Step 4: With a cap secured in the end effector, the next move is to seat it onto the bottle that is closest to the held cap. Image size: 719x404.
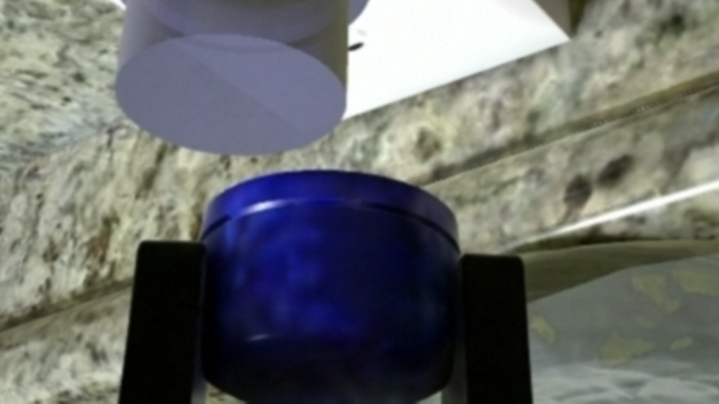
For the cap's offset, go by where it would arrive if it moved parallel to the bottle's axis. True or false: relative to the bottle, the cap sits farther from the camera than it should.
True

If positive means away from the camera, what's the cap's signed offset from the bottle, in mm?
+15 mm

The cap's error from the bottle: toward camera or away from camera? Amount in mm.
Away from camera, 15 mm.

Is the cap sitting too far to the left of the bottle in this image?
No
